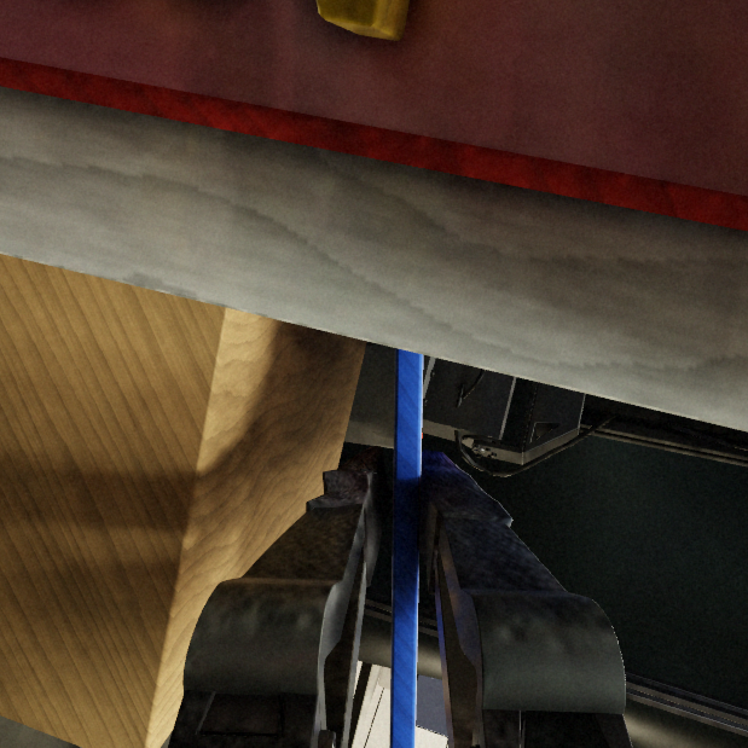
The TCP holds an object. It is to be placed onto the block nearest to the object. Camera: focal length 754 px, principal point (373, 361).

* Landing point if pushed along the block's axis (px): (315, 383)
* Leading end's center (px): (398, 407)
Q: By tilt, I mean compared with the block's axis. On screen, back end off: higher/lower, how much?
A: Higher, 15°
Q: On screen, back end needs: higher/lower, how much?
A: Lower, 15°
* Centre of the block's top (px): (299, 435)
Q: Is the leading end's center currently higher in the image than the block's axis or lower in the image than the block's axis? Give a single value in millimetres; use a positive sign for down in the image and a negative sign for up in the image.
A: -17.9
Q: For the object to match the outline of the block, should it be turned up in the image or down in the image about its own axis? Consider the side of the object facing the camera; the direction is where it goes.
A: Down
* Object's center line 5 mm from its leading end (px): (413, 408)
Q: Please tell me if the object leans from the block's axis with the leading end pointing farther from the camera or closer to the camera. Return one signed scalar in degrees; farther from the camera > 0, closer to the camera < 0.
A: -5
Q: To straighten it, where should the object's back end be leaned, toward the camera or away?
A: It should be leaned toward the camera.
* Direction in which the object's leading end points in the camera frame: [-1.00, -0.02, 0.04]
